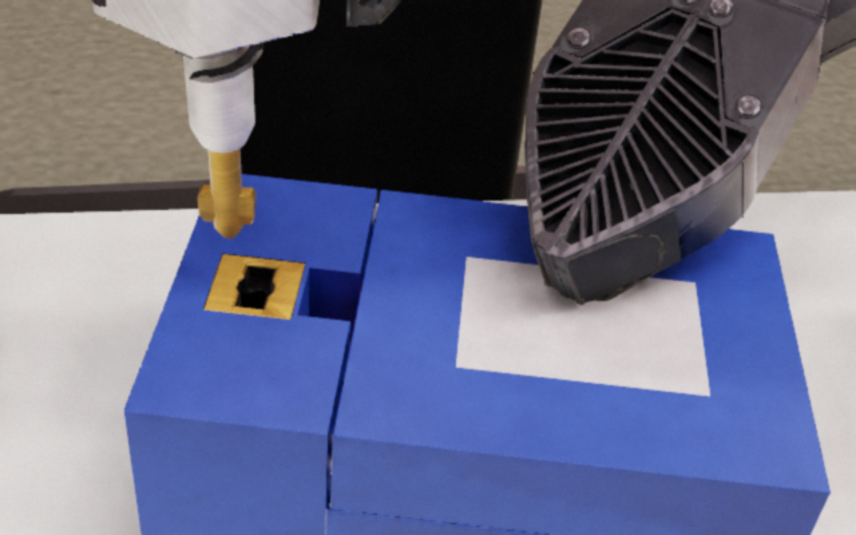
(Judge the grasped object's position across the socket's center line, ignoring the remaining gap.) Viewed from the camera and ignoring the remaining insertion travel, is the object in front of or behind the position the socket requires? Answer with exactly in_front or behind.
behind
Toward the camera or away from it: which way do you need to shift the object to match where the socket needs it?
Toward
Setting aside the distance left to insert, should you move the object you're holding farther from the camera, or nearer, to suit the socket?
Nearer
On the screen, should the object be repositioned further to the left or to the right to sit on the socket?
It should be repositioned further to the right.
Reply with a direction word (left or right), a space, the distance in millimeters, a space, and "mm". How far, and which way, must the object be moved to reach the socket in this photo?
right 4.9 mm
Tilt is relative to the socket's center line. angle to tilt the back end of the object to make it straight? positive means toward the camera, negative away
-5°
